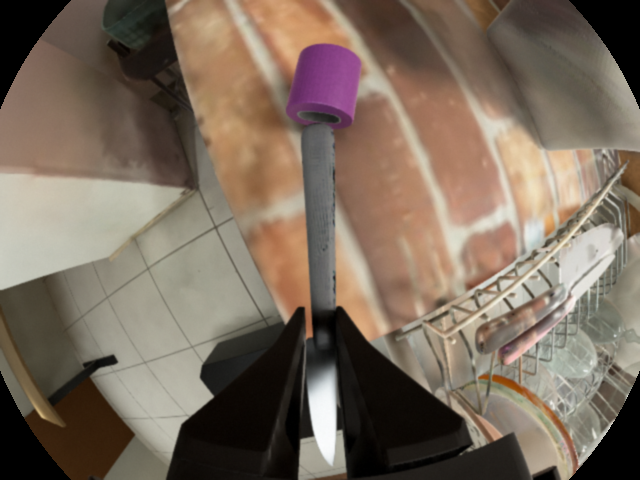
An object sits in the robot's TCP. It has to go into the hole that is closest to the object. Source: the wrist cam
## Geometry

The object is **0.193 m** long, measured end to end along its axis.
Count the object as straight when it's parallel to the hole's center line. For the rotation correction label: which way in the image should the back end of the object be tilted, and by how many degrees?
Left, 11°
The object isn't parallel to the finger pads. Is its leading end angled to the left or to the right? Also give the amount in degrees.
1° left
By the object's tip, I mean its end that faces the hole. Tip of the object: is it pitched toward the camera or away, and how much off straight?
Away, 8°
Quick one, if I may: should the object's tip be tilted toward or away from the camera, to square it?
Toward
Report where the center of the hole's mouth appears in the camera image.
(319, 117)
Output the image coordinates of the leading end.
(317, 124)
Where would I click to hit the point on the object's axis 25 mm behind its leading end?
(319, 175)
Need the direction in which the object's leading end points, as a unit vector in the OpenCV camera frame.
[-0.03, -1.00, 0.00]
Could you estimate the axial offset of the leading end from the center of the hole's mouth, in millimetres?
4.1
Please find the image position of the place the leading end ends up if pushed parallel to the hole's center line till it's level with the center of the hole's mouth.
(318, 117)
